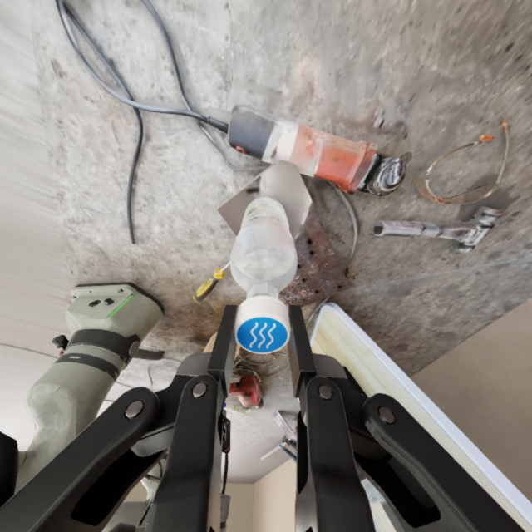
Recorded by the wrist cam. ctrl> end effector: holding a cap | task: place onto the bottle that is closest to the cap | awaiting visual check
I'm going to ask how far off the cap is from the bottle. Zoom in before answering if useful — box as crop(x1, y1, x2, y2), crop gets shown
crop(200, 230, 360, 390)
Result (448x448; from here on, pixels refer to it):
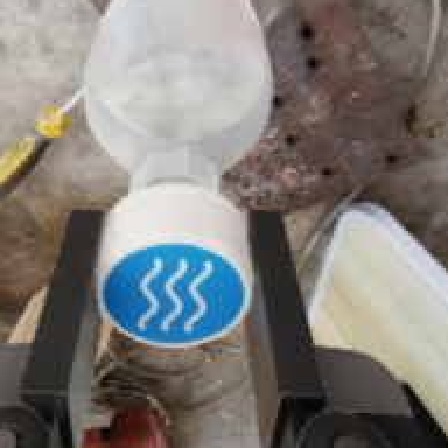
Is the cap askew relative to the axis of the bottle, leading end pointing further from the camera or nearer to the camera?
Further
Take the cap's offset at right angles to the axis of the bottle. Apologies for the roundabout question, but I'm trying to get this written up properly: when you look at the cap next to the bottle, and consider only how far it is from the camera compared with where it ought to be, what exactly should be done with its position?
Move it farther from the camera
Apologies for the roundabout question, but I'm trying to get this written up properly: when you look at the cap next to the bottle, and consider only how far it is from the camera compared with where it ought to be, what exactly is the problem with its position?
It's too close to the camera
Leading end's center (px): (175, 243)
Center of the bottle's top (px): (174, 205)
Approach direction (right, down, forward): [0.00, -0.55, 0.83]
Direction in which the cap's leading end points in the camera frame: [0.00, -0.46, 0.89]
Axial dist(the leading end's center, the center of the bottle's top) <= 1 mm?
No
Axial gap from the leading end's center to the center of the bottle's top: 2.8 cm
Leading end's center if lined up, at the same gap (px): (173, 292)
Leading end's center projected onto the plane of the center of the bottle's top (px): (176, 159)
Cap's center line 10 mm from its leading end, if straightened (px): (174, 284)
